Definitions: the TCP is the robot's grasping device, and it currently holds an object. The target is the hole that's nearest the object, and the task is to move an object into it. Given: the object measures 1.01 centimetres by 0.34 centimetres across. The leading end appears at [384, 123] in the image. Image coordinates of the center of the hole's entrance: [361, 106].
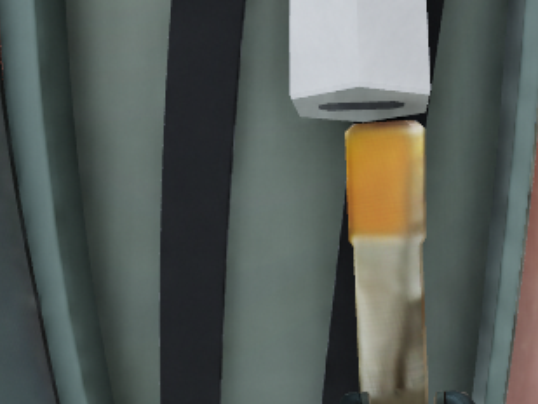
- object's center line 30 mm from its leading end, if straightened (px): [392, 363]
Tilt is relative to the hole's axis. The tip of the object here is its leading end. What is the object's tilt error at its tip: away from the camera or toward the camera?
The tip is off by 6° toward the camera.
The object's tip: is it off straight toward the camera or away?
Toward, by 6°.
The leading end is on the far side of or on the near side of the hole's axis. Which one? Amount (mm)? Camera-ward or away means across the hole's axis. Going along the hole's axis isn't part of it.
far side, 0.5 mm
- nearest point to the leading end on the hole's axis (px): [361, 123]
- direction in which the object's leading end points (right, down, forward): [-0.04, -1.00, 0.05]
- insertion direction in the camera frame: [-0.03, -0.99, 0.15]
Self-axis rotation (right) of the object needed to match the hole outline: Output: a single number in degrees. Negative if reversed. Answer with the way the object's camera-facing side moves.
16
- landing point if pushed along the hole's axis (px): [384, 106]
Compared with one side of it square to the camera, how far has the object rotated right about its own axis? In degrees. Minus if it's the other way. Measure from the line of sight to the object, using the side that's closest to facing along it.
-15
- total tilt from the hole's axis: 6°
